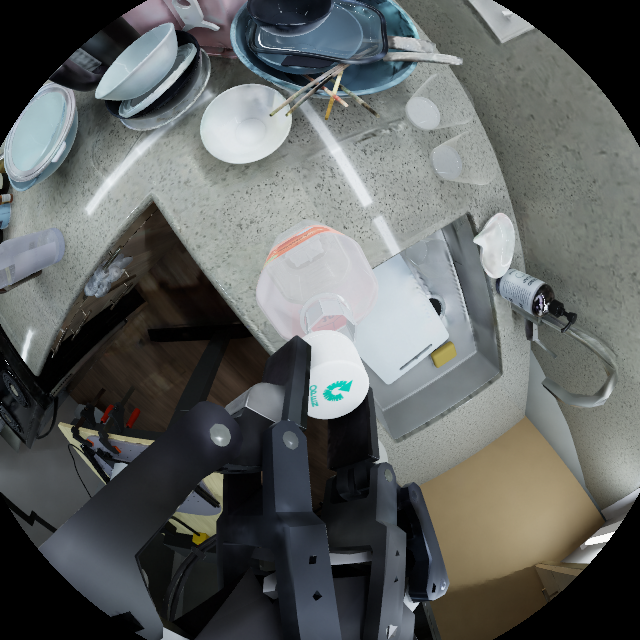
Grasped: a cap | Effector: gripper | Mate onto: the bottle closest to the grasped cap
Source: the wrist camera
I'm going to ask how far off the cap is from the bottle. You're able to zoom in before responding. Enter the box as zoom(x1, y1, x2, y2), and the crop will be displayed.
zoom(260, 260, 410, 410)
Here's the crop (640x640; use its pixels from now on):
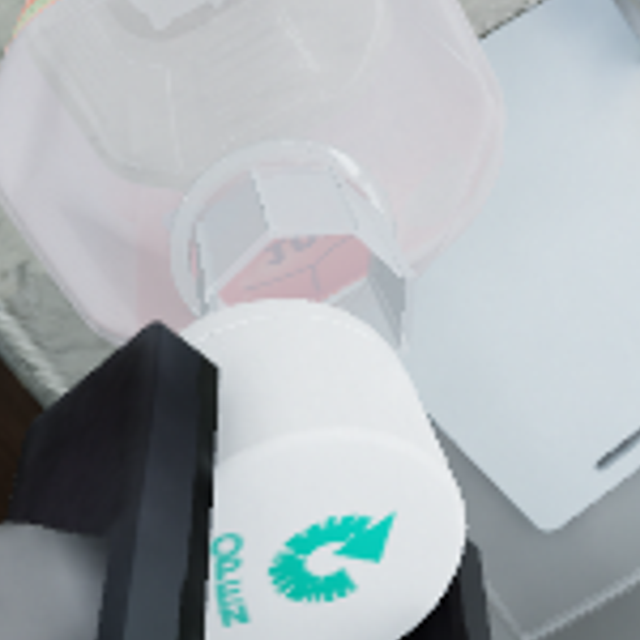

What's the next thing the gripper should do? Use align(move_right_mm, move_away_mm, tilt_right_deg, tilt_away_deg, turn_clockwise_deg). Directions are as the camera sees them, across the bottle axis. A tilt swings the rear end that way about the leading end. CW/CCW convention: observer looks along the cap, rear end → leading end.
align(8.8, -0.5, -5, 1, 0)
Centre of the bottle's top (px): (312, 320)
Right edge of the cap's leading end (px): (407, 386)
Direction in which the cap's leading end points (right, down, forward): [-0.19, -0.40, 0.90]
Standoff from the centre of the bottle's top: 19.8 mm
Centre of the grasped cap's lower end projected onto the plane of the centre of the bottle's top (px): (244, 343)
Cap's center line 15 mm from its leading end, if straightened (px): (284, 521)
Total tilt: 5°
